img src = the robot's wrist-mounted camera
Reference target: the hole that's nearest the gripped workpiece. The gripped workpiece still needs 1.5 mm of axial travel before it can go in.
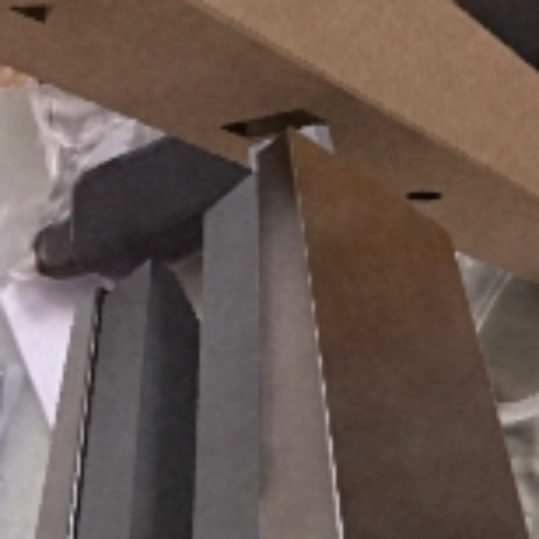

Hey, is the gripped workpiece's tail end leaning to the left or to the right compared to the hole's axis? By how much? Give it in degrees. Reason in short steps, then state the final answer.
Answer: Leading end at (287, 136)
10 mm back along its center line: (307, 232)
If it were straight, that would be at (283, 232)
The difference has a component of 24.4 px to the right
At about 10.08 px/mm, that's 24.4 / 10.08 = 2.4 mm
Its tail end leans asin(2.4 / 10) = 14° that way, so its leading end points to the left
So: Right, 14°

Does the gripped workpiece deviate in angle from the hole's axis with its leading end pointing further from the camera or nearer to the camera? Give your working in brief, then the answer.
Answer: If it were straight, the gripped workpiece would be seen about 72° from end-on
It's seen about 79° from end-on
Its tail end leans 79 - 72 = 7° further from the camera, so its leading end points nearer to the camera
So: Nearer

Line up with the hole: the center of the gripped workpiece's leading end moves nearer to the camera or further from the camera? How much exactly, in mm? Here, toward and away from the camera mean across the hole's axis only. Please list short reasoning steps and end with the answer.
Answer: Leading end at (287, 136), hole at (272, 124)
Gap along the axis ≈ 1.5 mm
Pushed straight in, it lands at (287, 122)
Its miss has a component of 2.9 px nearer to the camera
Scale that way ≈ 3.17 px/mm
Offset = 2.9 / 3.17 = 0.9 mm
So: Further, 0.9 mm

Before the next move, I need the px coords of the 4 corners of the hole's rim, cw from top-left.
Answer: (217, 126), (301, 108), (328, 122), (246, 139)
